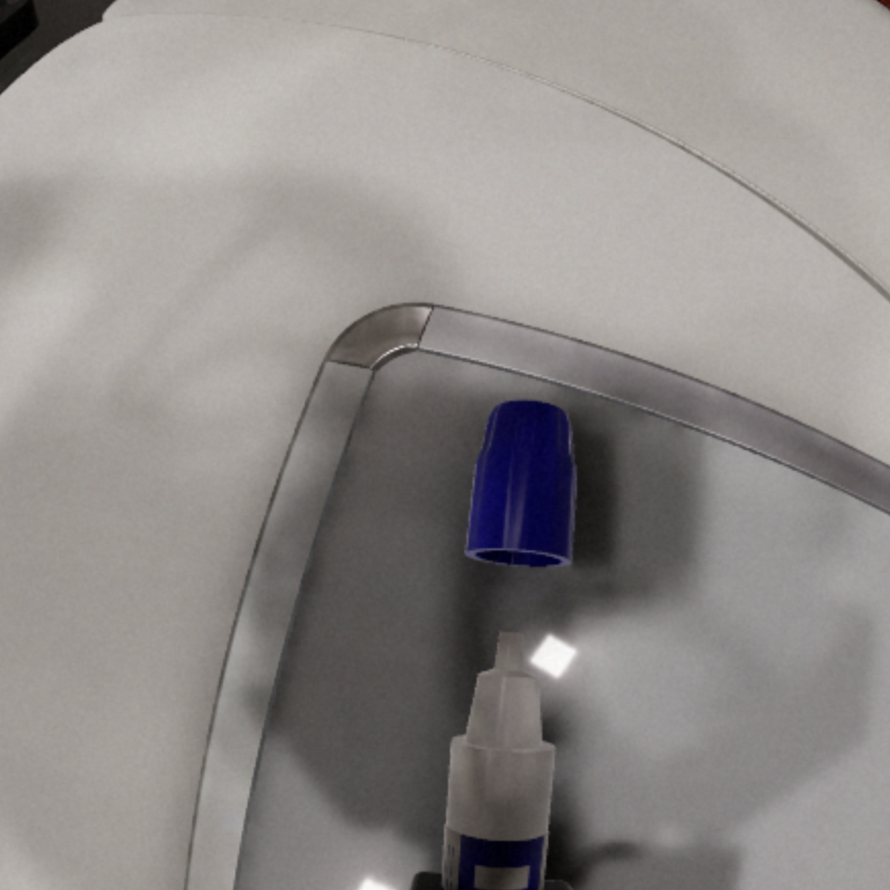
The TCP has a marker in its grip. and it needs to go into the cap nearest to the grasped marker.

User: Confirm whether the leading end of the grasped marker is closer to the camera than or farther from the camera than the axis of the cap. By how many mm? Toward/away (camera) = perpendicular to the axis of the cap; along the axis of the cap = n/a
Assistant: Hard to tell from this view: somewhere between 7.0 mm closer and 3.0 mm farther. A closer look or another angle would help.
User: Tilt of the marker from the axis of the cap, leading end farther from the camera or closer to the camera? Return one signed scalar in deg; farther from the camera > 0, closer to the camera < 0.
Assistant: 1
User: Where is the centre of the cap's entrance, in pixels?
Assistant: [518, 558]
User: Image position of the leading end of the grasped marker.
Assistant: [511, 632]
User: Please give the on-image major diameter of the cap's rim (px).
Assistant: 87
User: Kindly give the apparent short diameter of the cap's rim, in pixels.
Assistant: 14
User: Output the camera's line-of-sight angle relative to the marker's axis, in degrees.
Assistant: 87
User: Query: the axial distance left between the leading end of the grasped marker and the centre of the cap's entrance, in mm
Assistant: 12.9
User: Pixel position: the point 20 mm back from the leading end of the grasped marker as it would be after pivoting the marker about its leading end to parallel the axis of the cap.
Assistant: [501, 751]
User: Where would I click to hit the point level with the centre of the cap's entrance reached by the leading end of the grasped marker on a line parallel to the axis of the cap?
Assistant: [518, 556]
